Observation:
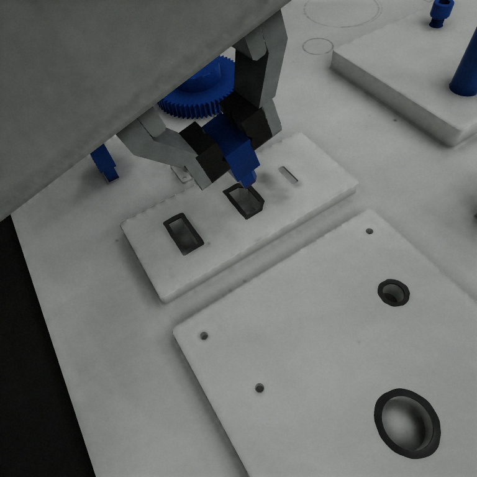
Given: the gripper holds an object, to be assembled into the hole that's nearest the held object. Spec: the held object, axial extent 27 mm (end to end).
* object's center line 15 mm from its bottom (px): (232, 153)
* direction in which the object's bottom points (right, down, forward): [0.29, 0.42, 0.86]
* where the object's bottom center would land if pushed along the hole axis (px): (245, 204)
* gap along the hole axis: 23.1 mm
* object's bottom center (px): (242, 173)
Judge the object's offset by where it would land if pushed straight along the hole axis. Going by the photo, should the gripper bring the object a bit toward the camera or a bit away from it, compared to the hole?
A bit away from the camera, 3.9 mm.
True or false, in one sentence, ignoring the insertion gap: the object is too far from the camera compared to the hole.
False, it is not too far from the camera.
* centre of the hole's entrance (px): (245, 198)
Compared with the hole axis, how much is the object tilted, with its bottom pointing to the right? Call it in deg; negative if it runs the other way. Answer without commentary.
13
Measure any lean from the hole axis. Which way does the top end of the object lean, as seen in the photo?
Left
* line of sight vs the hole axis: 40 deg
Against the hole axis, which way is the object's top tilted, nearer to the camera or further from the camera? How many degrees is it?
6 deg nearer
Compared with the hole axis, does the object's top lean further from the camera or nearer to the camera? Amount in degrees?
6 deg nearer
